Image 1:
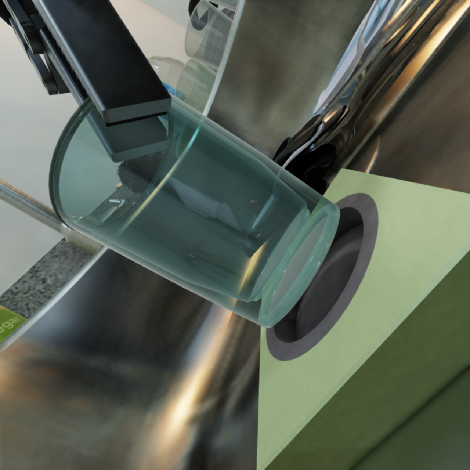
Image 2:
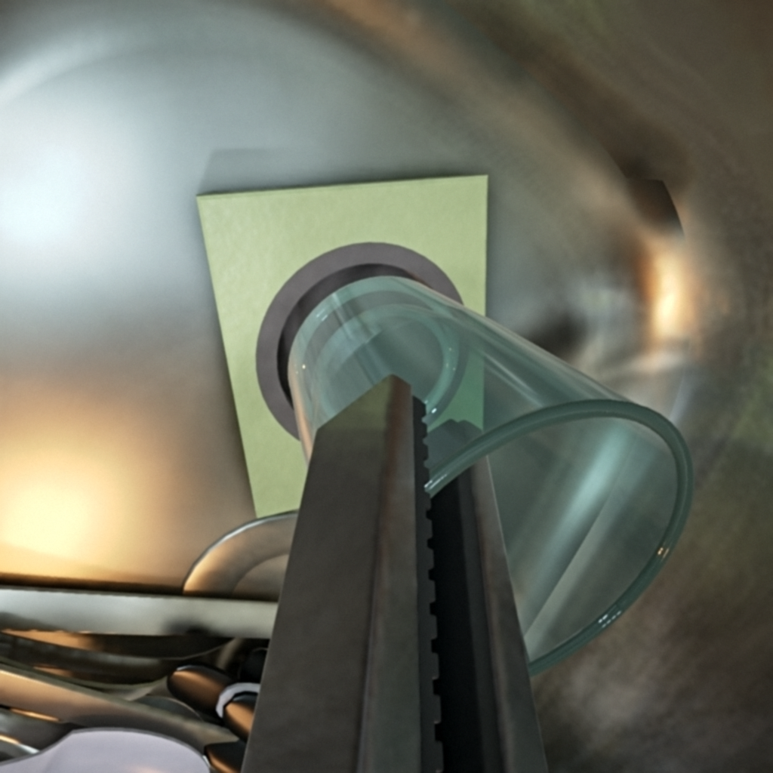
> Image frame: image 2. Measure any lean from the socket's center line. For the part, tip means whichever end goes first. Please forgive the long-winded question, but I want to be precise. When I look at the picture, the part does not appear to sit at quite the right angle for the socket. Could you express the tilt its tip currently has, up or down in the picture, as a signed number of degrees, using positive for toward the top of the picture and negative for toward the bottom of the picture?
+8°
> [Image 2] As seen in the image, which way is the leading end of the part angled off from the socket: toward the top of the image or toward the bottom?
top
